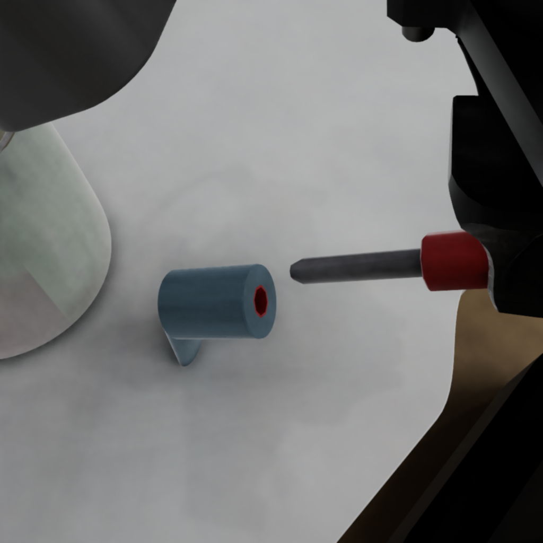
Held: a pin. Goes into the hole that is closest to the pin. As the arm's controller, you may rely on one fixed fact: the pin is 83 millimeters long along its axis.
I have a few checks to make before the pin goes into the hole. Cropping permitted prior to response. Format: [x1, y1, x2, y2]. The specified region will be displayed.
[180, 170, 380, 370]
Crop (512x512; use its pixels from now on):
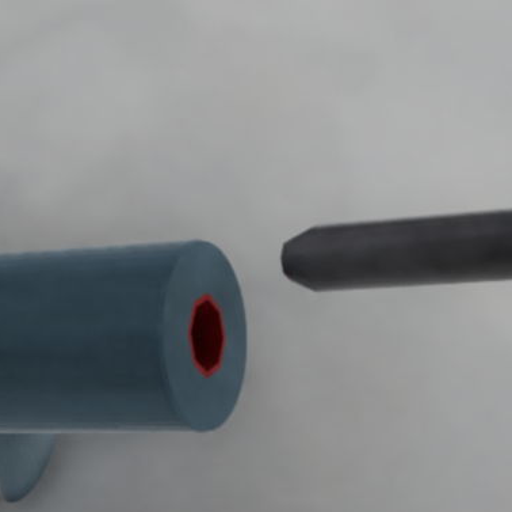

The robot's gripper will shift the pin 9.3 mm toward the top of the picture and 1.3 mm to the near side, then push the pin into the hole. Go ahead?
No. That move goes the wrong way. Tilt the pin's rear end 3° to the far side, pivoting on its leading end. Move the pin 9.3 mm toward the bottom of the picture and 1.3 mm to the near side. Then push it straight in.
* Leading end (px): (288,260)
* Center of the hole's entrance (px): (207,335)
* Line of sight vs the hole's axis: 64°
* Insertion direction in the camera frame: [-0.90, 0.05, 0.42]
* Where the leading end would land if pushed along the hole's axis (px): (208,264)
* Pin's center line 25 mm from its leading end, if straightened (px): (478,249)
